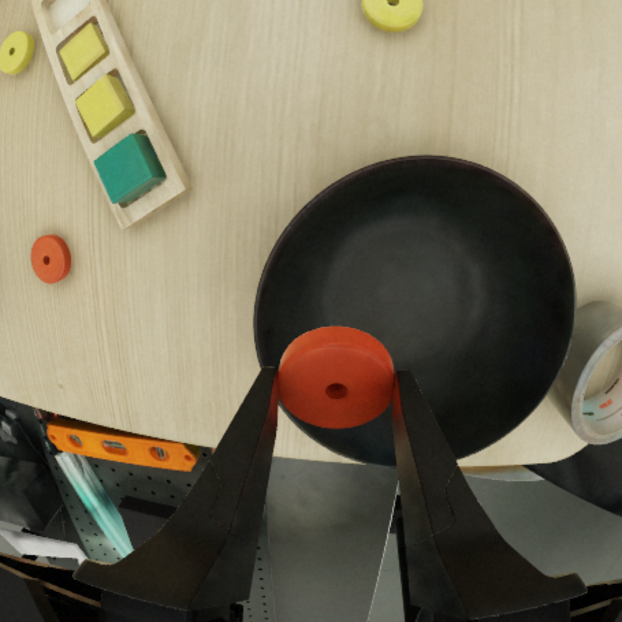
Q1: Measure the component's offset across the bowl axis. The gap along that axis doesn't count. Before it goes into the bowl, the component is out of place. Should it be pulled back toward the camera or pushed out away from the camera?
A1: Pushed out
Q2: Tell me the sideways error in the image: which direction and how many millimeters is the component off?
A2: Left, 38 mm
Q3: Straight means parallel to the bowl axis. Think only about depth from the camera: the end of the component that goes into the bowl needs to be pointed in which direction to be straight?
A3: Away from the camera
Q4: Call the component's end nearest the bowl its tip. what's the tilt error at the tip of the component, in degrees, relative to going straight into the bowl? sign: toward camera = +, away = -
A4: +14°
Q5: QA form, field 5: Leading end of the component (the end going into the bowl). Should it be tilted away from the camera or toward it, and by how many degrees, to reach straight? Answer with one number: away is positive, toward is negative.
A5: 14°
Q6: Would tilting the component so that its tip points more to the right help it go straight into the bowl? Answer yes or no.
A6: no
